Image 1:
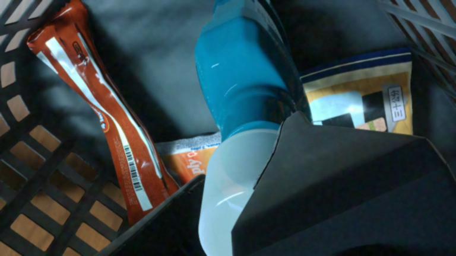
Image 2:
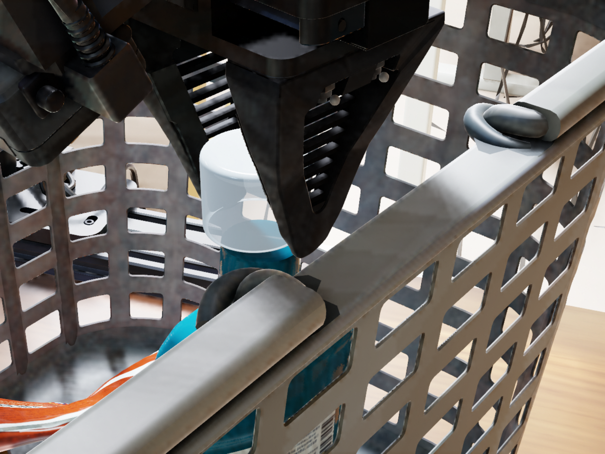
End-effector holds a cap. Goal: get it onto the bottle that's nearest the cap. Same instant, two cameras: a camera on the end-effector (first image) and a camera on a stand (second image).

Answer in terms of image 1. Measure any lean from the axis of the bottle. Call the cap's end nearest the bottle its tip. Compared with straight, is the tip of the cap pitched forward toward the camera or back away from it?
The tip is pitched forward toward the camera.

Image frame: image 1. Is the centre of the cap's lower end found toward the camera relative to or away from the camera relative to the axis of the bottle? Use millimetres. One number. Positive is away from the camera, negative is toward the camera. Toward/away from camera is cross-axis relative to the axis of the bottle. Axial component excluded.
2.3

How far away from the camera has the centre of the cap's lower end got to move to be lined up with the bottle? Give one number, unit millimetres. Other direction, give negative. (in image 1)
-2.3

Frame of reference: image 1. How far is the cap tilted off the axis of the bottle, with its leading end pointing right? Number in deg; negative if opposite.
-1
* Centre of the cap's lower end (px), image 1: [260, 173]
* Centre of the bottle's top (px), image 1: [260, 158]
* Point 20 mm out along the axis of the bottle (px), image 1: [262, 198]
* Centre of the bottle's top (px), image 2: [261, 237]
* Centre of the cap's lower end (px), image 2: [254, 224]
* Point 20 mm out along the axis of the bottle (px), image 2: [263, 183]
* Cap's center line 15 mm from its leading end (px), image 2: [254, 184]
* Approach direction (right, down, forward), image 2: [-0.05, 0.86, 0.52]
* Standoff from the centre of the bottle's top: 5.0 mm
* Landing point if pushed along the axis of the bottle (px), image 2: [254, 238]
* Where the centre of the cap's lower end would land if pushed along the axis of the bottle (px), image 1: [260, 165]

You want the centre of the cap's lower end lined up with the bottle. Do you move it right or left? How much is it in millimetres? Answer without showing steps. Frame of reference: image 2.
2.3 mm right

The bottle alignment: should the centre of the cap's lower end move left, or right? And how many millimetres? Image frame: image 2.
2.3 mm right

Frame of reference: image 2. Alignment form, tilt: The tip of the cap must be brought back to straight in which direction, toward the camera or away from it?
The tip must be brought back 2° toward the camera.

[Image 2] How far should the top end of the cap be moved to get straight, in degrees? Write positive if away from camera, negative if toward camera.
+2°
